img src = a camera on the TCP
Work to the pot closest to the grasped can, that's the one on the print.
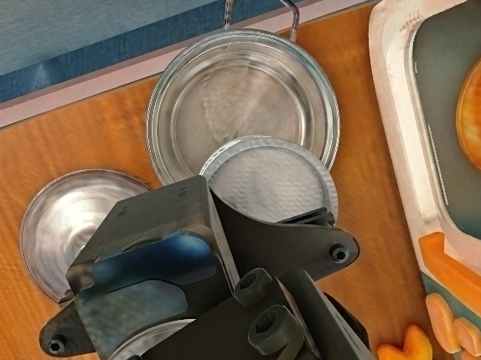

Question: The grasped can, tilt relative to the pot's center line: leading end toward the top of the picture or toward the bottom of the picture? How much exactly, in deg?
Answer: Down, 0.4 degrees
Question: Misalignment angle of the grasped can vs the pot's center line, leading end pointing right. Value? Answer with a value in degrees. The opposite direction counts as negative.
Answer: +0.4
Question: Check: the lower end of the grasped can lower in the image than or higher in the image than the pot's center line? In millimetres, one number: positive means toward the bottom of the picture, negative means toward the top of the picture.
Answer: +33.5
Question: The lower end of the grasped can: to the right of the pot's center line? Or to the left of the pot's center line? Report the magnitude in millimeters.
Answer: Right, 6.0 mm
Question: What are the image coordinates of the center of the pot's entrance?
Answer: (244, 132)
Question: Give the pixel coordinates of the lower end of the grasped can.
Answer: (255, 197)
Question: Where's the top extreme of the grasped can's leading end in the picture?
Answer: (256, 134)
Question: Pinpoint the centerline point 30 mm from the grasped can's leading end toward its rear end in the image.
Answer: (265, 210)
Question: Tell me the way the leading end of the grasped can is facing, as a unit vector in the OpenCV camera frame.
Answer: [-0.06, -0.20, 0.98]
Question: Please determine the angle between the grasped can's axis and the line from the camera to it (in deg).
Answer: 14.1 degrees
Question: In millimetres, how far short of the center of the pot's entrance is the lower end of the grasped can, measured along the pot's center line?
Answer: Unclear from nearly end-on: roughly 0 to 12 mm. A look from the side would help.
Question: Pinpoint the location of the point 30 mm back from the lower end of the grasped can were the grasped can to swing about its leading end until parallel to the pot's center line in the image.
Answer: (265, 210)
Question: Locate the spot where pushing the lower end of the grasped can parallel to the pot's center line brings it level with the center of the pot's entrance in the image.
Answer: (254, 196)
